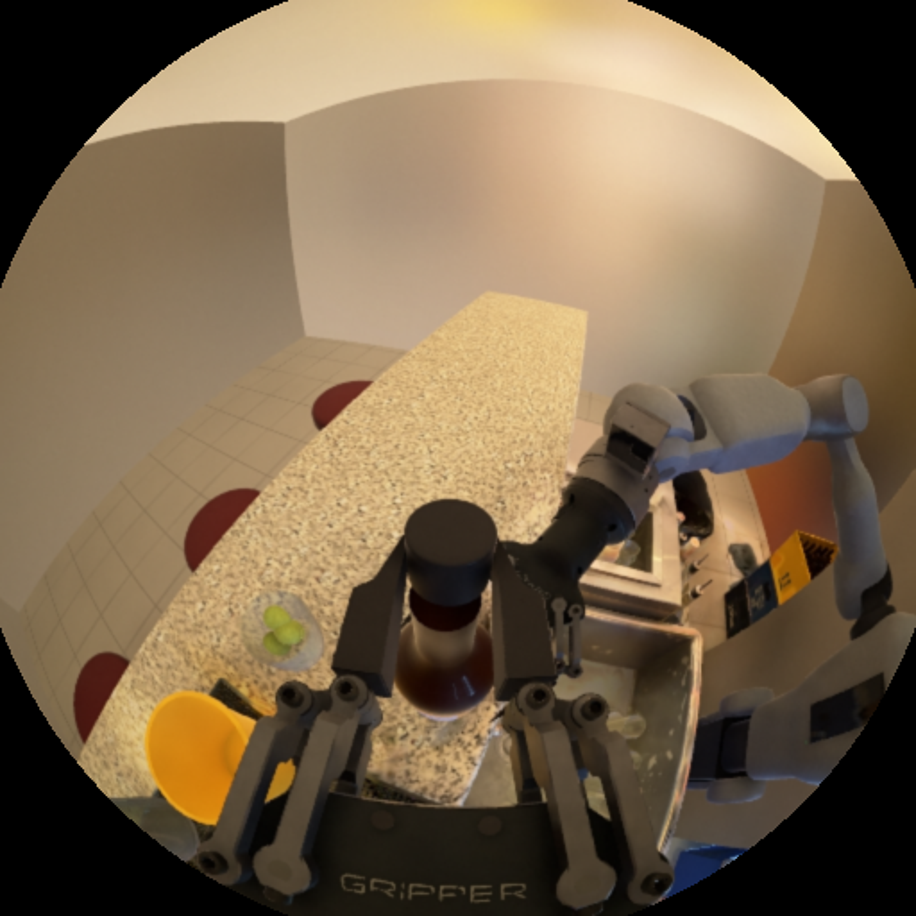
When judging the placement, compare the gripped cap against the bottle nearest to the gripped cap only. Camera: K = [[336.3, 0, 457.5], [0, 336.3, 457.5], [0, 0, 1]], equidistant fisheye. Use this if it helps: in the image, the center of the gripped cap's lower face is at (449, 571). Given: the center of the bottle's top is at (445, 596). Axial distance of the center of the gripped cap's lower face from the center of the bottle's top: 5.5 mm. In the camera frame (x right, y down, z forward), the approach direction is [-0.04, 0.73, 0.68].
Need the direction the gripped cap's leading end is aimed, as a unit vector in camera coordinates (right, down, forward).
[-0.04, 0.83, 0.56]
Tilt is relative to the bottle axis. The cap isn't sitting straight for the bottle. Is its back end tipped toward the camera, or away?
Away
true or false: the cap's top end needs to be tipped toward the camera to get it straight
true
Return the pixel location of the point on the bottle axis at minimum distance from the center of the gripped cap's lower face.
(445, 590)
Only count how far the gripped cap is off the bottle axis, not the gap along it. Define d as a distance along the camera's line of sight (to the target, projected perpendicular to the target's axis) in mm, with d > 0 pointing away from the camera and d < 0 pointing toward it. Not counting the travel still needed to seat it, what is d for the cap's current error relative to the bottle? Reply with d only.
8
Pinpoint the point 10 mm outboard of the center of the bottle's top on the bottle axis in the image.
(445, 585)
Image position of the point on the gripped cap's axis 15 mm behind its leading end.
(450, 545)
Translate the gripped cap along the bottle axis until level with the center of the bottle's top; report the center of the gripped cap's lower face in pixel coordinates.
(449, 577)
